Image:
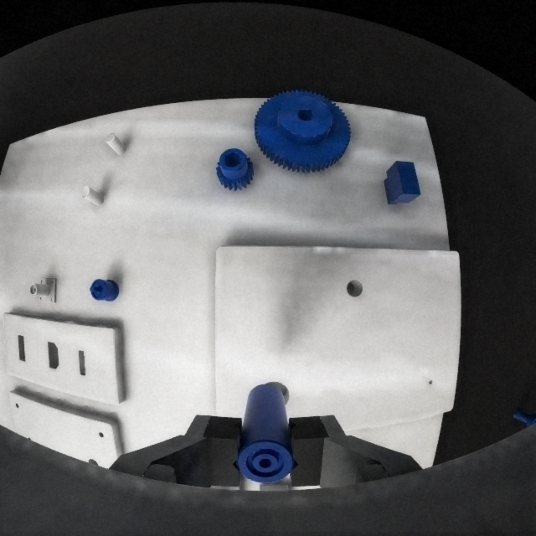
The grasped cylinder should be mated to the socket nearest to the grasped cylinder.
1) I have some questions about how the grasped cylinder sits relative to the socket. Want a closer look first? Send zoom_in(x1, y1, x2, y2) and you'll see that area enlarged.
zoom_in(170, 320, 360, 510)
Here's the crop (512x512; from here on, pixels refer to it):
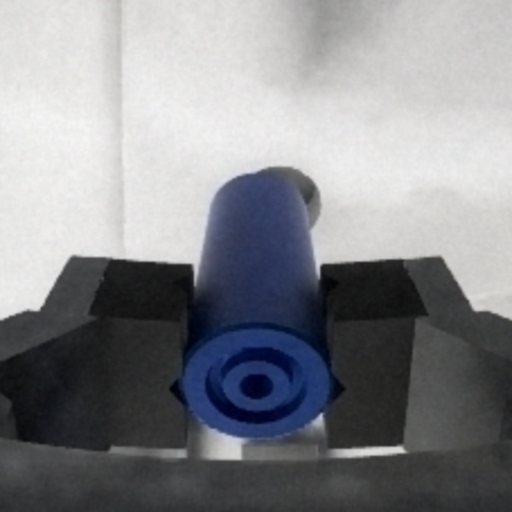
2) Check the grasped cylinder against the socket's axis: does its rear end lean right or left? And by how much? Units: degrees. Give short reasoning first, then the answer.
Leading end at [258, 216]
30 mm back along its center line: [257, 302]
If it were straight, that would be at [258, 298]
The difference has a component of 1.6 px left
At about 7.97 px/mm, that's 1.6 / 7.97 = 0.2 mm
Its rear end leans asin(0.2 / 30) = 0° that way
So: 0 degrees
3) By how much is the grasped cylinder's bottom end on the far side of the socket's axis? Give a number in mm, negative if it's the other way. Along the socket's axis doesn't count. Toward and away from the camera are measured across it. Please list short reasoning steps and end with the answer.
Leading end at [258, 216], socket at [279, 205]
Gap along the axis ≈ 26.4 mm
Pushed straight in, it lands at [257, 169]
Its miss has a component of 37.0 px towards the camera
Scale that way ≈ 4.62 px/mm
Offset = 37.0 / 4.62 = 8.0 mm
So: -8.0
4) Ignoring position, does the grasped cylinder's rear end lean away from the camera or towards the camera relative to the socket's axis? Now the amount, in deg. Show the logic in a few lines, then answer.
If it were straight, the grasped cylinder would be seen about 21° from end-on
It's seen about 22° from end-on
Its rear end leans 22 - 21 = 1° away from the camera, so its leading end points towards the camera
So: 1 degree away
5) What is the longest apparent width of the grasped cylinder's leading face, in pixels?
98
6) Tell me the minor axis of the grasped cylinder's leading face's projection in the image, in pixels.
87
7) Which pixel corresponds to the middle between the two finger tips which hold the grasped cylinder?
[256, 307]
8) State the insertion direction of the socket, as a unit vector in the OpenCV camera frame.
[-0.01, 0.11, 0.99]
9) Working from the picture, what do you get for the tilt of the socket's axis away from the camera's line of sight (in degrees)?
20
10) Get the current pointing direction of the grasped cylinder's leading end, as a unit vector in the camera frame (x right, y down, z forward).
[0.00, 0.09, 1.00]
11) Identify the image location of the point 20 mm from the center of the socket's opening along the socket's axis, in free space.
[282, 243]
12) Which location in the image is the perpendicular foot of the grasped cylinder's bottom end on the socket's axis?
[283, 258]
